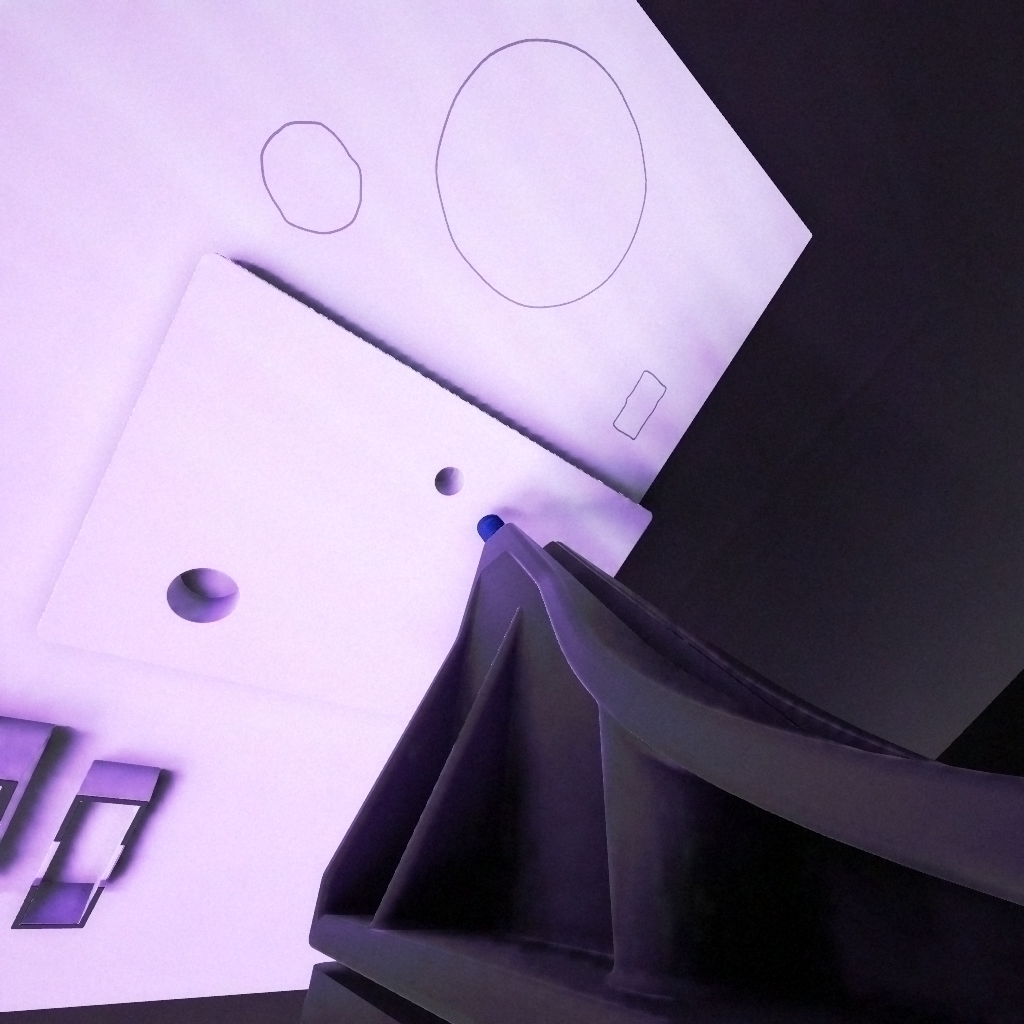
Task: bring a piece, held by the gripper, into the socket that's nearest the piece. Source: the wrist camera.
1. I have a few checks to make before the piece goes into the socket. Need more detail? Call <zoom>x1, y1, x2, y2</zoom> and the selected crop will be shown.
<zoom>370, 410, 530, 570</zoom>
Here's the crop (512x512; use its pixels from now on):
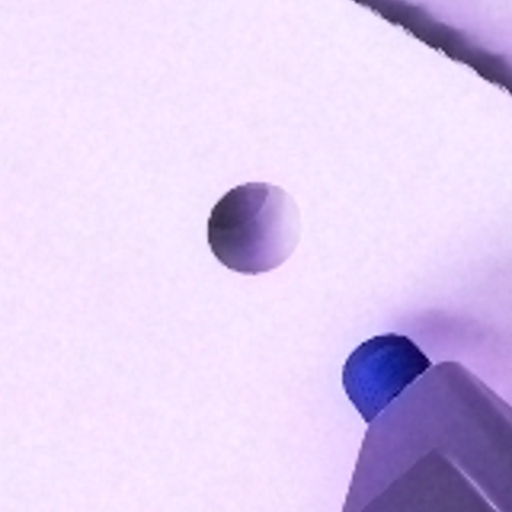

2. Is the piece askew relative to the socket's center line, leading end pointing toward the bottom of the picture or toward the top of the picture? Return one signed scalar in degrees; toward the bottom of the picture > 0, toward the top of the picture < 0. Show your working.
Leading end at (381, 370)
10 mm back along its center line: (417, 416)
If it were straight, that would be at (416, 415)
The difference has a component of 1.2 px toward the bottom of the picture
At about 10.39 px/mm, that's 1.2 / 10.39 = 0.1 mm
Its rear end leans asin(0.1 / 10) = 1° that way, so its leading end points toward the top of the picture
Answer: -1

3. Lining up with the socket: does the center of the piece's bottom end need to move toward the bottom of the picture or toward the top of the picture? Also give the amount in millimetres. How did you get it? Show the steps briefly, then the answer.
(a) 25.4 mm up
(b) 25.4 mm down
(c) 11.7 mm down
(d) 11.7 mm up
Leading end at (381, 370), socket at (256, 229)
Gap along the axis ≈ 9.8 mm
Pushed straight in, it lands at (351, 331)
Its miss has a component of 114.2 px toward the bottom of the picture
Scale that way ≈ 9.79 px/mm
Offset = 114.2 / 9.79 = 11.7 mm
Answer: d

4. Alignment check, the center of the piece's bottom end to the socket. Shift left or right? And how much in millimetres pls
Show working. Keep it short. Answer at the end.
Leading end at (381, 370), socket at (256, 229)
Gap along the axis ≈ 9.8 mm
Pushed straight in, it lands at (351, 331)
Its miss has a component of 91.9 px right
Scale that way ≈ 10.25 px/mm
Offset = 91.9 / 10.25 = 9.0 mm
Answer: 9.0 mm left
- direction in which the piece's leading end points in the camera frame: [-0.35, -0.37, 0.86]
